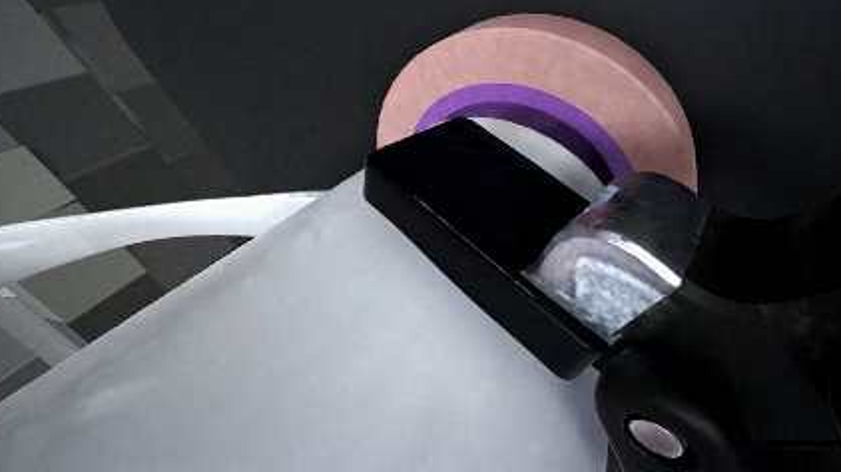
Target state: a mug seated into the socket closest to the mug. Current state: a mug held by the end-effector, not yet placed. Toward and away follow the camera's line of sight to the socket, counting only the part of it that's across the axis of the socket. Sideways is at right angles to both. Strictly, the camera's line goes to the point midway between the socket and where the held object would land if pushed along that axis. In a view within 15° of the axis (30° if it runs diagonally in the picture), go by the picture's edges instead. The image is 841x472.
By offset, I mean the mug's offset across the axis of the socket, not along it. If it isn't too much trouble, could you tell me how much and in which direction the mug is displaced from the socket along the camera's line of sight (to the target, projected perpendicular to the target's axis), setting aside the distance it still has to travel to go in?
9 mm toward the camera

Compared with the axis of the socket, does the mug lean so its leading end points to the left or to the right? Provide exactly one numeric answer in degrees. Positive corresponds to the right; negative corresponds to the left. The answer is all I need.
0.8

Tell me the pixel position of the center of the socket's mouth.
(511, 199)

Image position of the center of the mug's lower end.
(499, 222)

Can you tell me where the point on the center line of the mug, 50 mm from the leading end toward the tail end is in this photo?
(404, 373)

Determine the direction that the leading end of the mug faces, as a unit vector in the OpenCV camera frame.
[0.42, -0.53, 0.73]

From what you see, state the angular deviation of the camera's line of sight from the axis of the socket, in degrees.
40.9 degrees

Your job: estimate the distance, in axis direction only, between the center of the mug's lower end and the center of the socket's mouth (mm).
22 mm

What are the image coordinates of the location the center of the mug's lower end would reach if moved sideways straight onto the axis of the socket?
(487, 238)

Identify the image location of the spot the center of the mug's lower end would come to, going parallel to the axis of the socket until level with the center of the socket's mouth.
(522, 183)
